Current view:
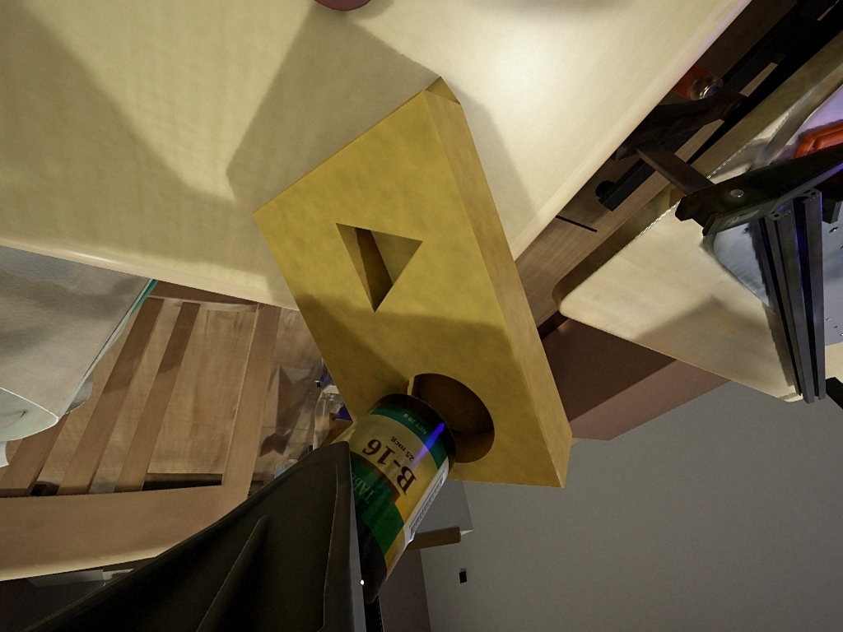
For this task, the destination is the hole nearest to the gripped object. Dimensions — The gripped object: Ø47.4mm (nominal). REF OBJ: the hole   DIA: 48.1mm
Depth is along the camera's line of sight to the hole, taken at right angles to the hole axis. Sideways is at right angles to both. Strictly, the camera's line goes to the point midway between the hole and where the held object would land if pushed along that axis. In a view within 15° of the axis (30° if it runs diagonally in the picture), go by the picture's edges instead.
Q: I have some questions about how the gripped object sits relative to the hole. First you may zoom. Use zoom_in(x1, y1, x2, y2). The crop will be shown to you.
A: zoom_in(310, 320, 540, 550)
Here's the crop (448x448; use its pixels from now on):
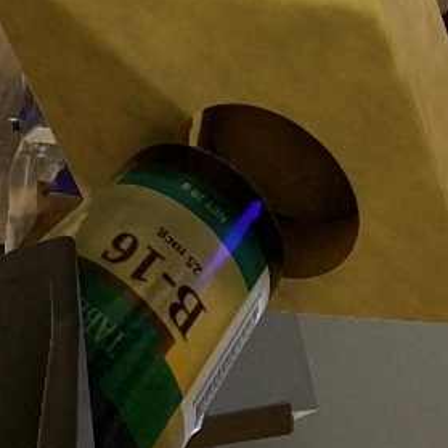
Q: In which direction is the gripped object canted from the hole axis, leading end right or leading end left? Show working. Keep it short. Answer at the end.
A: Leading end at [202, 220]
30 mm back along its center line: [131, 306]
If it were straight, that would be at [134, 311]
The difference has a component of 5.0 px left
At about 4.77 px/mm, that's 5.0 / 4.77 = 1.0 mm
Its tail end leans asin(1.0 / 30) = 2° that way, so its leading end points right
Answer: Right
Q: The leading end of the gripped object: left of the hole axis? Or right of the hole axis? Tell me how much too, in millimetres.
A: 7.2 mm left
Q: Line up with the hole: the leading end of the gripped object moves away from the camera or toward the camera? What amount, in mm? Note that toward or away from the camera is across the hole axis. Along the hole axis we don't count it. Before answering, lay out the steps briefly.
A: Leading end at [202, 220], hole at [258, 194]
Gap along the axis ≈ 0.9 mm
Pushed straight in, it lands at [204, 218]
Its miss has a component of 52.8 px away from the camera
Scale that way ≈ 2.83 px/mm
Offset = 52.8 / 2.83 = 18.7 mm
Answer: 18.7 mm toward
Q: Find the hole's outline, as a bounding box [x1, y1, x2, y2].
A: [170, 103, 359, 278]
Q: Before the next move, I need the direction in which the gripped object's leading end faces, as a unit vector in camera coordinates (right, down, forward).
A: [0.48, -0.33, 0.81]
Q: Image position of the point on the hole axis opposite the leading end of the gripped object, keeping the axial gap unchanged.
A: [256, 196]
